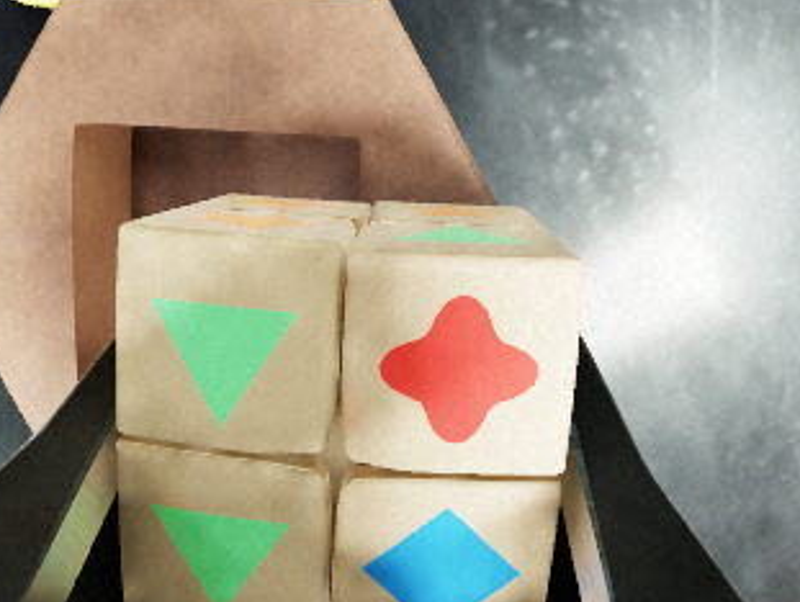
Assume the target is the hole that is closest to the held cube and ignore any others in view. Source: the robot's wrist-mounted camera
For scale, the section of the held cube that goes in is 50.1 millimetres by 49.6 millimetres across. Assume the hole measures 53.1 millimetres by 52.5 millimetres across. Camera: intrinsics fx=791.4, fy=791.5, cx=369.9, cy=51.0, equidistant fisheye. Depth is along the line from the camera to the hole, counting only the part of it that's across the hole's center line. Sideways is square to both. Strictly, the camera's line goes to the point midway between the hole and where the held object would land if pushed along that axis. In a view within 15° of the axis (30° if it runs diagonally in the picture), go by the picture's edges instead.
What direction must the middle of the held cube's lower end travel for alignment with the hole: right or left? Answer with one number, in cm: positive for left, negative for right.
2.89

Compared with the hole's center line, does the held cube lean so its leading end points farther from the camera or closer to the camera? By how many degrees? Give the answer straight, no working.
Farther, 2°

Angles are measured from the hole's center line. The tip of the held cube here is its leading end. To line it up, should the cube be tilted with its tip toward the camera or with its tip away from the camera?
Tilt it 2° with its tip toward the camera.

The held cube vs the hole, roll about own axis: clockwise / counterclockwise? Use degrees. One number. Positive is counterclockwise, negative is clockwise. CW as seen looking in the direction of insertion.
-1

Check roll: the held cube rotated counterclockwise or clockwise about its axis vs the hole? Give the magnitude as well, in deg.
Clockwise, 1°

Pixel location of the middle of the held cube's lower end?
(366, 345)

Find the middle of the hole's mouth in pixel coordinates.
(208, 278)

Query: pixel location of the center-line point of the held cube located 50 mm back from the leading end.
(333, 472)

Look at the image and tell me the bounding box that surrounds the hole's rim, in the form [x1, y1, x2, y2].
[73, 121, 362, 428]

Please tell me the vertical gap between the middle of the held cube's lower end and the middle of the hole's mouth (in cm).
0.56 cm

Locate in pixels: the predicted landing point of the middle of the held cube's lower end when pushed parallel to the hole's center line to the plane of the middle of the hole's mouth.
(368, 335)

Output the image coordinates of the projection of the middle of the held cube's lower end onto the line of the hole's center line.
(199, 286)
